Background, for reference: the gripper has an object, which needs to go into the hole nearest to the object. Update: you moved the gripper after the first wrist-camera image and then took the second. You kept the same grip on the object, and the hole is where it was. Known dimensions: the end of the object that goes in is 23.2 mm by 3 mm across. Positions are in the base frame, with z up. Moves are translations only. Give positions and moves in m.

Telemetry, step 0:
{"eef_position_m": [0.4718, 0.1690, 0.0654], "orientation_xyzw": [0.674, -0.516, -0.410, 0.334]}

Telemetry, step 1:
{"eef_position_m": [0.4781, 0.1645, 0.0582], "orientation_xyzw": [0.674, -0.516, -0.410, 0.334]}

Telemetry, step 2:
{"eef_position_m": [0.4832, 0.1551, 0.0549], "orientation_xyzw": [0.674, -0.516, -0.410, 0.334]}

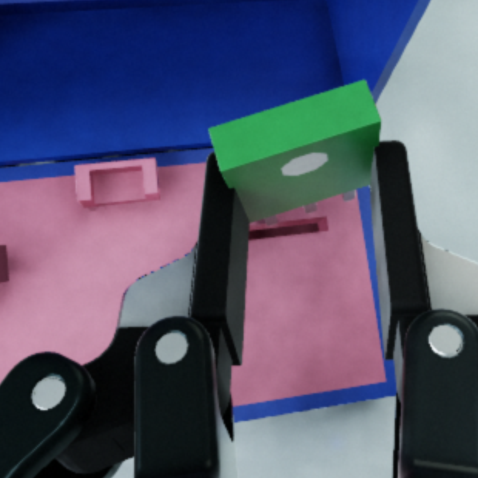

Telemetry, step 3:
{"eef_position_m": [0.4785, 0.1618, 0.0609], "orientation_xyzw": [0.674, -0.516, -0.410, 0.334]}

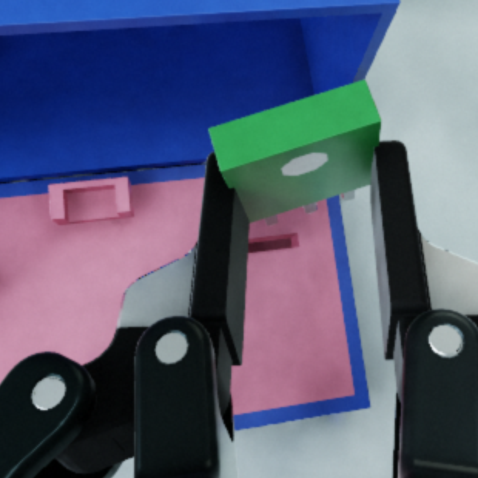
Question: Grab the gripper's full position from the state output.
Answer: [0.4785, 0.1618, 0.0609]

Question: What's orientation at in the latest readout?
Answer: [0.674, -0.516, -0.410, 0.334]

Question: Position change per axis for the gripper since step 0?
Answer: [0.0067, -0.0072, -0.0045]

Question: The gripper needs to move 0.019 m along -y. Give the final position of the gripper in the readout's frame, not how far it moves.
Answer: [0.4785, 0.1428, 0.0609]
